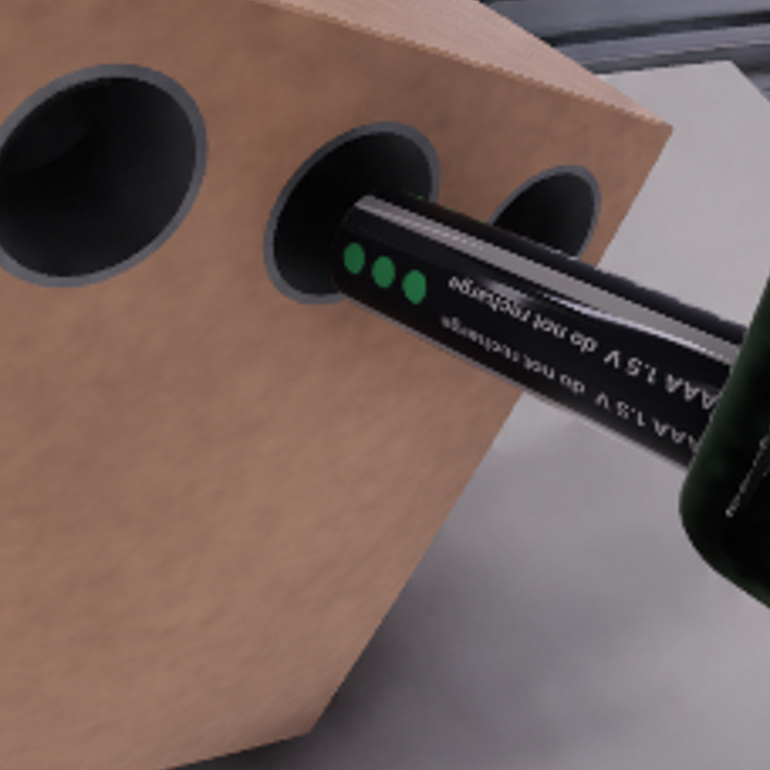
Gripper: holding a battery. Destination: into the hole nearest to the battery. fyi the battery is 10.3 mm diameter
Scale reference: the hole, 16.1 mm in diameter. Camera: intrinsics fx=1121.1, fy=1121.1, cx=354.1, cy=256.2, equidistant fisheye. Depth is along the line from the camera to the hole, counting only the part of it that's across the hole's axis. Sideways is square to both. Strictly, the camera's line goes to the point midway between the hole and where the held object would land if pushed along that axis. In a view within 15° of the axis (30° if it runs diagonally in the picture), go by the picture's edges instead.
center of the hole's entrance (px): [355, 216]
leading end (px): [374, 245]
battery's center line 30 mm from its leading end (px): [669, 379]
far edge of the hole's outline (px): [397, 256]
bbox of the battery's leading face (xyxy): [326, 185, 419, 304]
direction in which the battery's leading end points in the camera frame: [-0.64, -0.30, 0.71]
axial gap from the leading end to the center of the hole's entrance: 0.0035 m
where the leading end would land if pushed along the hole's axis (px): [350, 223]
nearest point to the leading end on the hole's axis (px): [379, 238]
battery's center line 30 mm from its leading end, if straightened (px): [623, 480]
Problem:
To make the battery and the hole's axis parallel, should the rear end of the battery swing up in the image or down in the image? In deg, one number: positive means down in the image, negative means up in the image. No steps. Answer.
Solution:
13
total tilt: 15°
